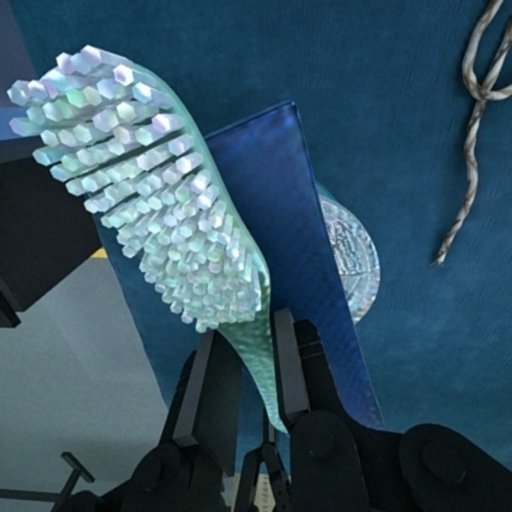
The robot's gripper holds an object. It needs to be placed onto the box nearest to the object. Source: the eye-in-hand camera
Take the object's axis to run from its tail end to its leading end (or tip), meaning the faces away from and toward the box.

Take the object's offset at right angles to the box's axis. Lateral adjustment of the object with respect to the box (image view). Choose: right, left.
Right
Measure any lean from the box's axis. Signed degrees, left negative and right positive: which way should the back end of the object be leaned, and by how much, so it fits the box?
-2°
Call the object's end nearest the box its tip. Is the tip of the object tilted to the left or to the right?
The tip is tilted to the left.
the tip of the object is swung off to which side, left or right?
left
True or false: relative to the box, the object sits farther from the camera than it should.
False
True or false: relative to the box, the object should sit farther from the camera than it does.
True
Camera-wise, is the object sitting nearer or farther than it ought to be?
nearer
